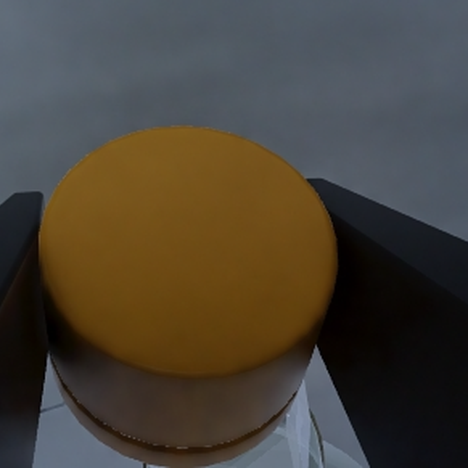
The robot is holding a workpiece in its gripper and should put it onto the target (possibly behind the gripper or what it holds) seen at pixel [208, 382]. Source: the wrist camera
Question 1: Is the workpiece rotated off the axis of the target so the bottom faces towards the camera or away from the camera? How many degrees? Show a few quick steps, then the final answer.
Bottom at x=174, y=340
20 mm back along its center line: x=183, y=261
If it were straight, that would be at x=143, y=255
The difference has a component of 15.6 px towards the camera
At about 7.04 px/mm, that's 15.6 / 7.04 = 2.2 mm
Its top leans asin(2.2 / 20) = 6° that way, so its bottom points away from the camera
Answer: 6° away

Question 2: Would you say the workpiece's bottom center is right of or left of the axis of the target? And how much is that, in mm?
2.6 mm left

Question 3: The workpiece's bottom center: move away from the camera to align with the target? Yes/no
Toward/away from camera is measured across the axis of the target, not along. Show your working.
Bottom at x=174, y=340, target at x=208, y=382
Gap along the axis ≈ 17.3 mm
Pushed straight on, it lands at x=196, y=398
Its miss has a component of 10.5 px towards the camera
Scale that way ≈ 6.33 px/mm
Offset = 10.5 / 6.33 = 1.7 mm
Answer: Yes

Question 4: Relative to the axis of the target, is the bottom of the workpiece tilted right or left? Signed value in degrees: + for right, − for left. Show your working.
Bottom at x=174, y=340
20 mm back along its center line: x=183, y=261
If it were straight, that would be at x=143, y=255
The difference has a component of 36.4 px right
At about 8.57 px/mm, that's 36.4 / 8.57 = 4.2 mm
Its top leans asin(4.2 / 20) = 12° that way, so its bottom points left
Answer: -12

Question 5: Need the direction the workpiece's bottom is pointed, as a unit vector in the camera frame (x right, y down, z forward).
[0.04, 0.67, 0.74]

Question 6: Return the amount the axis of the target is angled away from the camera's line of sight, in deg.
27
